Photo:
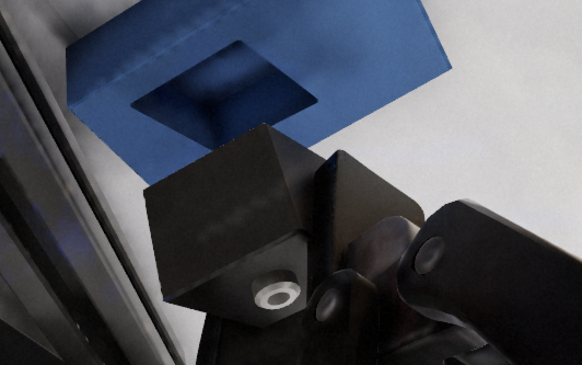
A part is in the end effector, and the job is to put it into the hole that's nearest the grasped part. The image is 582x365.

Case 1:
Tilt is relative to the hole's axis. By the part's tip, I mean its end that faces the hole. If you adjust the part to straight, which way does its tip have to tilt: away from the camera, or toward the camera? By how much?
Away from the camera, 6 degrees
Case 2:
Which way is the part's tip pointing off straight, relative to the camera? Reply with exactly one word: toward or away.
toward
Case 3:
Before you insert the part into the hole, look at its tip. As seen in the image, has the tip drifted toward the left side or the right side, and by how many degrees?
The left side, 2 degrees
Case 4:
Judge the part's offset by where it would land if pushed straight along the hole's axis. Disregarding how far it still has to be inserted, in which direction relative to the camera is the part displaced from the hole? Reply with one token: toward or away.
toward
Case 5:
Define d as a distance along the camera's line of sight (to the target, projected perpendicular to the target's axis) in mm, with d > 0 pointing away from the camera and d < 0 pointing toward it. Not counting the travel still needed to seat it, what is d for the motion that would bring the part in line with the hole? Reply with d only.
1
